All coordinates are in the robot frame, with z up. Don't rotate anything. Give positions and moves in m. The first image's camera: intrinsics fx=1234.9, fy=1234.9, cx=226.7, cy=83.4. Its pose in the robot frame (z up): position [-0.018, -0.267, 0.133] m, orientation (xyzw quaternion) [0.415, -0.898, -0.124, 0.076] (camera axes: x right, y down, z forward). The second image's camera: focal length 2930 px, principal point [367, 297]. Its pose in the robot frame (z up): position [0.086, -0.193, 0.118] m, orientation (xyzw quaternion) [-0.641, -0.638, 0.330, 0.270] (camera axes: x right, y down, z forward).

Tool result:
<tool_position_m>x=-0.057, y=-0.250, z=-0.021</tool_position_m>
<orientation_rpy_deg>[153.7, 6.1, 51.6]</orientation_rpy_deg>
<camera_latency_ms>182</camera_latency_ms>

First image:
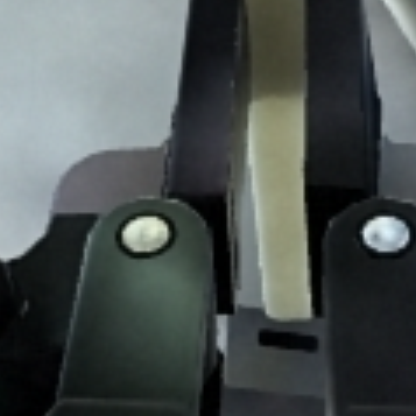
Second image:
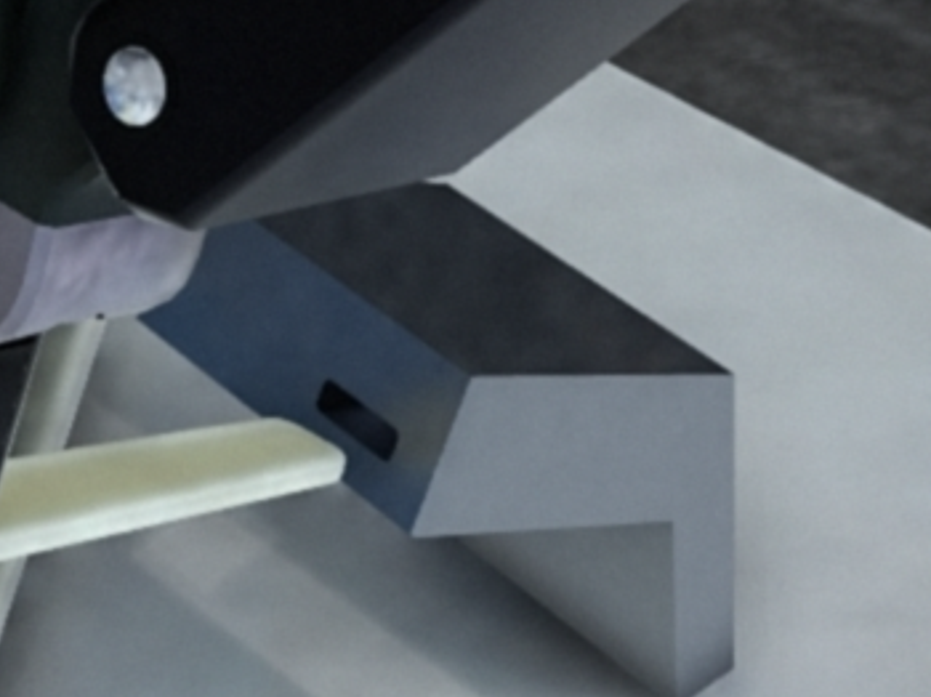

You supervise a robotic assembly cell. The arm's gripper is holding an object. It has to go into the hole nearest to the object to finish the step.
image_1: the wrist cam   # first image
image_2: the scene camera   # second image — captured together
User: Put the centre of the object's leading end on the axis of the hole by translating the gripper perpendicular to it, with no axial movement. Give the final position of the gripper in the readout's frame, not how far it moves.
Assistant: x=-0.058, y=-0.249, z=-0.019
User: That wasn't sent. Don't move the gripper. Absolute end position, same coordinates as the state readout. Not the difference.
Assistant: x=-0.057, y=-0.250, z=-0.021
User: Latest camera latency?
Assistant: 182 ms
